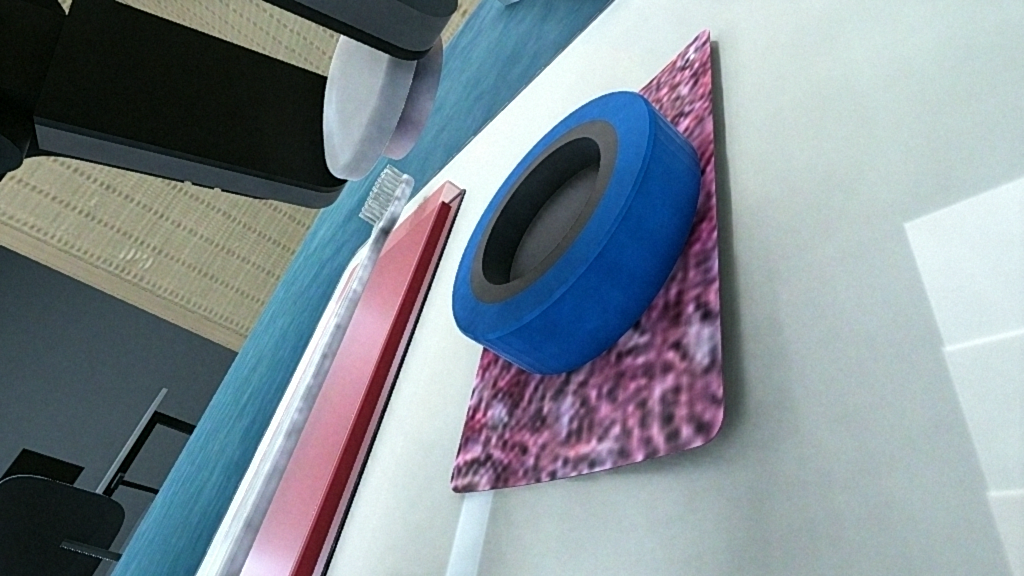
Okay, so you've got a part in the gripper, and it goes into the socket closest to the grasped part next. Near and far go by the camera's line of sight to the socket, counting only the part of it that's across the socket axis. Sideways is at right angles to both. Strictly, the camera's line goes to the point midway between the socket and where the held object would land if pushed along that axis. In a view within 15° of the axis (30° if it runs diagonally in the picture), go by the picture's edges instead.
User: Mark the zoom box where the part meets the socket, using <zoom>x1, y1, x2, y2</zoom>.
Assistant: <zoom>170, 0, 700, 530</zoom>
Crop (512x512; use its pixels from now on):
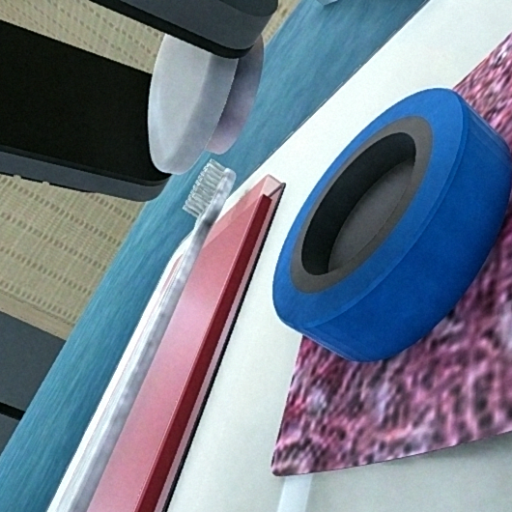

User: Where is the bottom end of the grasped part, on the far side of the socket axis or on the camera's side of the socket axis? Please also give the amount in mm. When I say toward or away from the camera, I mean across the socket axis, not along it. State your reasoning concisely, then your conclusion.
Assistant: Leading end at (234, 92), socket at (353, 202)
Gap along the axis ≈ 27.5 mm
Pushed straight in, it lands at (365, 194)
Its miss has a component of 4.5 px towards the camera
Scale that way ≈ 2.14 px/mm
Offset = 4.5 / 2.14 = 2.1 mm
So: 2.1 mm to the camera's side

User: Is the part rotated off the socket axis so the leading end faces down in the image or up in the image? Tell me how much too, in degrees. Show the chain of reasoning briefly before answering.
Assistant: Leading end at (234, 92)
10 mm back along its center line: (169, 66)
If it were straight, that would be at (176, 48)
The difference has a component of 18.7 px down in the image
At about 7.07 px/mm, that's 18.7 / 7.07 = 2.6 mm
Its tail end leans asin(2.6 / 10) = 15° that way, so its leading end points up in the image
So: 15° up

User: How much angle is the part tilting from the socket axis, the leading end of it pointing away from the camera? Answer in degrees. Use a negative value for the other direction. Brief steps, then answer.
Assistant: If it were straight, the part would be seen about 85° from end-on
It's seen about 73° from end-on
Its tail end leans 85 - 73 = 12° towards the camera, so its leading end points away from the camera
So: 12

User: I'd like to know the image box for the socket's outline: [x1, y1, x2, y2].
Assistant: [301, 132, 416, 275]

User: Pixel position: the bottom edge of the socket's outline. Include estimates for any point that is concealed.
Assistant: (303, 268)

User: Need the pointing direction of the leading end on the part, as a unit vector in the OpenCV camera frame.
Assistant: [0.82, 0.18, 0.54]

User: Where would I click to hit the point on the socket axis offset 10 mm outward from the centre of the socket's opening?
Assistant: (310, 170)
